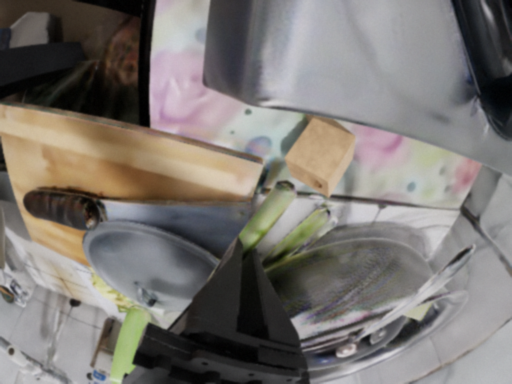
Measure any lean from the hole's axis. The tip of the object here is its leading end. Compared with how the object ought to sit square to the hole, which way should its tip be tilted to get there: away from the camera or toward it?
Away from the camera

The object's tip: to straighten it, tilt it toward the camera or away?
Away, by 15°.

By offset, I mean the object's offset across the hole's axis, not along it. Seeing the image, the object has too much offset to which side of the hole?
The left

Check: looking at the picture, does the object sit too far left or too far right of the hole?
Too far left

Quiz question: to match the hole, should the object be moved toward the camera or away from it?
Away from it

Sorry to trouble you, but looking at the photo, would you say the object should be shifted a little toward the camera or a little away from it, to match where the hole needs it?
away

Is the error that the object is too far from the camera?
No
